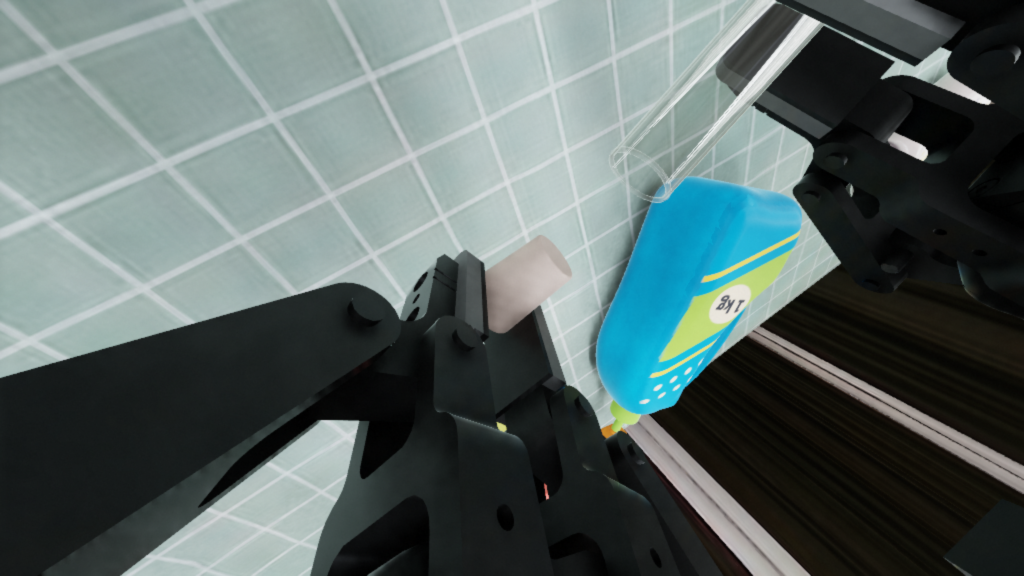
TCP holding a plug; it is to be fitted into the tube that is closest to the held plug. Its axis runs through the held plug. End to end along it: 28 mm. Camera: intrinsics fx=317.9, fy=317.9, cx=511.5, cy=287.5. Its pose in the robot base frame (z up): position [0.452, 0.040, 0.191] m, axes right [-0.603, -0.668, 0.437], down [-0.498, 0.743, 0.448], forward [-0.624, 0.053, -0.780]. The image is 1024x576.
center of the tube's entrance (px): (637, 177)
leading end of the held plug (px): (556, 255)
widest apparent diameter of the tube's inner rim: 63 px
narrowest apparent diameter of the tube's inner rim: 30 px
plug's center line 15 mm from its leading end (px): (517, 285)
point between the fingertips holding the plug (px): (484, 307)
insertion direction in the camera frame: [0.66, -0.75, -0.05]
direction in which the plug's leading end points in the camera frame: [0.74, -0.55, -0.39]
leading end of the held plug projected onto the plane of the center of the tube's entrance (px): (627, 177)

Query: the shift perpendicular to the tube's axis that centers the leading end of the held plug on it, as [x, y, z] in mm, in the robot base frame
[0.8, 0.0, 4.1]

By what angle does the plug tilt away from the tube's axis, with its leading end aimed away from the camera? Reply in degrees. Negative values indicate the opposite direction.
-20

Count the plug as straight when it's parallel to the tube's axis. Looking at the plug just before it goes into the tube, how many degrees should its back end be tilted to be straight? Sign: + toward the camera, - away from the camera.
+20°

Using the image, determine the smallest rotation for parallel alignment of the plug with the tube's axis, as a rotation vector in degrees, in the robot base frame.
[23, 0, -4]

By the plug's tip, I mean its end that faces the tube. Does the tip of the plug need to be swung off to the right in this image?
No.

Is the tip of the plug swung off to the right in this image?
Yes.

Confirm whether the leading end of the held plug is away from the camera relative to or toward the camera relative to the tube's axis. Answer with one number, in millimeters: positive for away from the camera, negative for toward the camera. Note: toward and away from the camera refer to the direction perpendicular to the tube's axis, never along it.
4

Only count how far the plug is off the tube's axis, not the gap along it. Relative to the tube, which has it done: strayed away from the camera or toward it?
away

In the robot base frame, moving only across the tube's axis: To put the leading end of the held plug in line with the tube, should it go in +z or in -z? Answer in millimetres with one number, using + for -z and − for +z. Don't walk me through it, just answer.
-4

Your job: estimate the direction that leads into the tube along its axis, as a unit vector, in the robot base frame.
[0.00, -1.00, -0.01]
